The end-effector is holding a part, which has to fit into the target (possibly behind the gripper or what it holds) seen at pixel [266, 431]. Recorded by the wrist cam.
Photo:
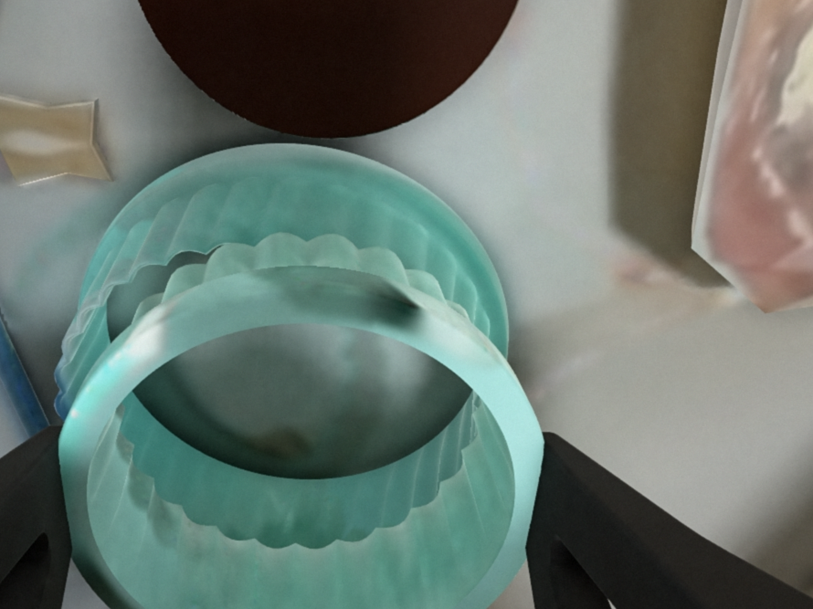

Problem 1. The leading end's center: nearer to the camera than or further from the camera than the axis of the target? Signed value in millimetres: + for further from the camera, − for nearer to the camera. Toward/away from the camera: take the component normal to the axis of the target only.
-17
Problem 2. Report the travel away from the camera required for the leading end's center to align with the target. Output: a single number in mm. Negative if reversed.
17
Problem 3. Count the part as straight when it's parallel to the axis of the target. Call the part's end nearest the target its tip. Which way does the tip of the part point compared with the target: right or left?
Left
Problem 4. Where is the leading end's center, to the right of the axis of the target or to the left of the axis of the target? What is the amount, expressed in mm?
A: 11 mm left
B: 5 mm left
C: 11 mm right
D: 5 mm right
D
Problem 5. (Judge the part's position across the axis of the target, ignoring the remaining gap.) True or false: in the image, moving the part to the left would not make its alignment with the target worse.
True
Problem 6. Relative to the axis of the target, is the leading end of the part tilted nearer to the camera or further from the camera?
Further
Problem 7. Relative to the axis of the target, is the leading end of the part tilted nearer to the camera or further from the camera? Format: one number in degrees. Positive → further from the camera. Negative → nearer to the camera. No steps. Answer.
4
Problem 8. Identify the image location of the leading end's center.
(300, 409)
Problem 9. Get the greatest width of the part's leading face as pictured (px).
384 px
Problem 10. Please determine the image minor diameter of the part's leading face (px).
321 px
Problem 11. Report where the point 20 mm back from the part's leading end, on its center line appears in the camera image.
(301, 491)
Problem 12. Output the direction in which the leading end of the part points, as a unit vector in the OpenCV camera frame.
[-0.03, -0.47, 0.88]
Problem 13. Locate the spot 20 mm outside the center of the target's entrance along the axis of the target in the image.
(245, 507)
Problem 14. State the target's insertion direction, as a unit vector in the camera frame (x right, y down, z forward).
[0.12, -0.50, 0.86]
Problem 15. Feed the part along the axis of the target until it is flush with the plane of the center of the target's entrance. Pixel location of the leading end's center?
(310, 366)
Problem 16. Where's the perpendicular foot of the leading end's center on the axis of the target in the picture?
(253, 476)
